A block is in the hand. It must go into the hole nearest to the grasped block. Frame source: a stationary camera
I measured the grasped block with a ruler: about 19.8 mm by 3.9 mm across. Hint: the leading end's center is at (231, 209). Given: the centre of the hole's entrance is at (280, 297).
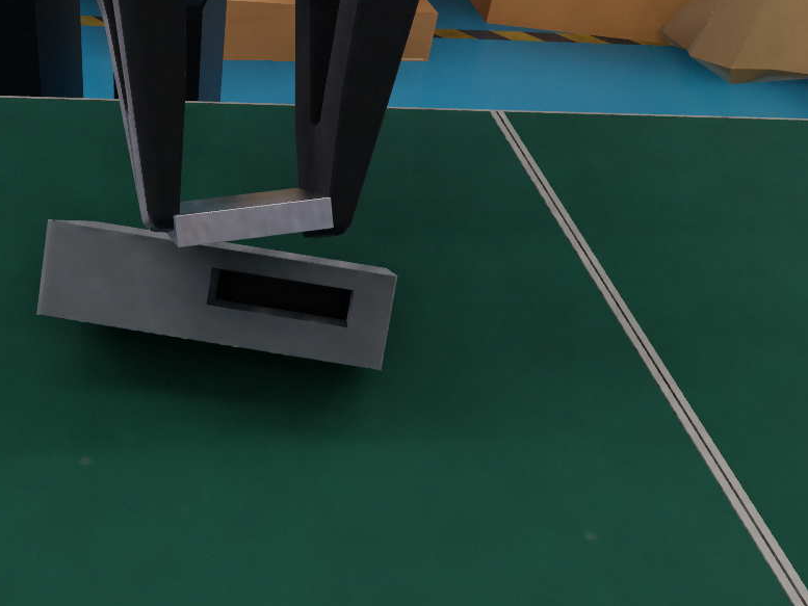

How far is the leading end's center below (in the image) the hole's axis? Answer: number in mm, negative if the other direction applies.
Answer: -13

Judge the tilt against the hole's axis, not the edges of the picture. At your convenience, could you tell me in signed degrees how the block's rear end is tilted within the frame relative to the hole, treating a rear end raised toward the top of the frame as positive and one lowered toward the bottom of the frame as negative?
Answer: -6°

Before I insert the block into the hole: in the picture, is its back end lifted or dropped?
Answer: Dropped

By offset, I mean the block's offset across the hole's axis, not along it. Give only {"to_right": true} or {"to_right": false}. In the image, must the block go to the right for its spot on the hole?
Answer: {"to_right": true}

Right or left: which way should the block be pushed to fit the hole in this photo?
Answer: It should be pushed to the right.

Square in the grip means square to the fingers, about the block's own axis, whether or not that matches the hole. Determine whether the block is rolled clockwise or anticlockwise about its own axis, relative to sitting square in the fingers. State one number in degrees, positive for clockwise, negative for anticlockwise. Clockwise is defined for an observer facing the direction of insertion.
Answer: -9

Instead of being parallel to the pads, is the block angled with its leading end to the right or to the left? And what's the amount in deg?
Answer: 0°

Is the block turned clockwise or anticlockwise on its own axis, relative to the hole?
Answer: anticlockwise

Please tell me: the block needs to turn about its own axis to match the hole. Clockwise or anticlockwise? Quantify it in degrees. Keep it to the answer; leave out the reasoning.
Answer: 15° clockwise

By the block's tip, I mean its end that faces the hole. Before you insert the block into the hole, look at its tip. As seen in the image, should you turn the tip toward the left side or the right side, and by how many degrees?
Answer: The right side, 14 degrees

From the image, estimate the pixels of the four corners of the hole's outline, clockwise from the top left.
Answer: (211, 267), (354, 290), (348, 327), (206, 304)

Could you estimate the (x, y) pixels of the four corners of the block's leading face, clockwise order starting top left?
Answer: (161, 203), (297, 187), (300, 214), (164, 231)

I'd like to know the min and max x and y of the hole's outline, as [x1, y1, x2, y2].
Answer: [206, 267, 354, 327]

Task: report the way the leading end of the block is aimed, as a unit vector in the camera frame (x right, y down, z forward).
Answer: [-0.21, -0.24, 0.95]

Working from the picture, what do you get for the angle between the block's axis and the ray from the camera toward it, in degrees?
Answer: 10

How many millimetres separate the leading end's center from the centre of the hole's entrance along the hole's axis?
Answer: Hard to tell when looking along the axis: about 2 to 18 mm. A side view would settle it.

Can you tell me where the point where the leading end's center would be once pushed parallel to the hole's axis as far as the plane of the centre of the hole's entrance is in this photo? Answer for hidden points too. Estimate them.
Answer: (235, 210)

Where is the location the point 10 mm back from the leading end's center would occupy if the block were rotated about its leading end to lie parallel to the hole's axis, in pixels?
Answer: (224, 207)
